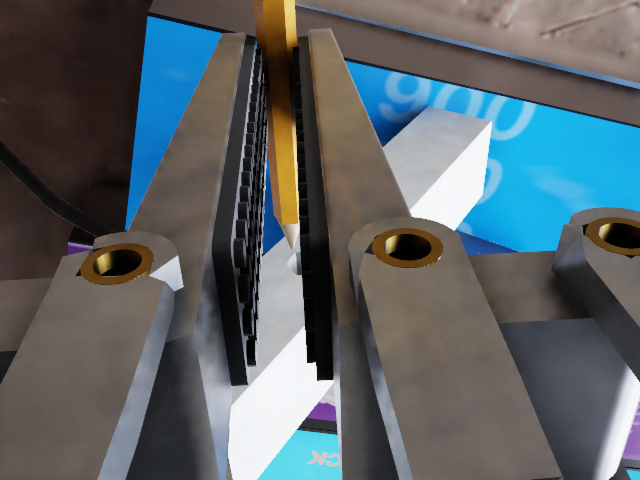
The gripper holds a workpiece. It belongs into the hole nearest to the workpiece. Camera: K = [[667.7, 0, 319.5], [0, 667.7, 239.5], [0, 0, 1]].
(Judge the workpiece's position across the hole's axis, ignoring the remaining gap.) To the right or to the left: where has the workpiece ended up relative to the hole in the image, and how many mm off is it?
To the left, 3 mm
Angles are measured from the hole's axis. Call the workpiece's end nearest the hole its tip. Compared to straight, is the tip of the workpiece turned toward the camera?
No
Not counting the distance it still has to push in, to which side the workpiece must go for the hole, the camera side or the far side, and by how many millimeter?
To the camera side, 4 mm.
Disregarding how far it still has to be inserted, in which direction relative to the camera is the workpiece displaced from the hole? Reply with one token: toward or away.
away
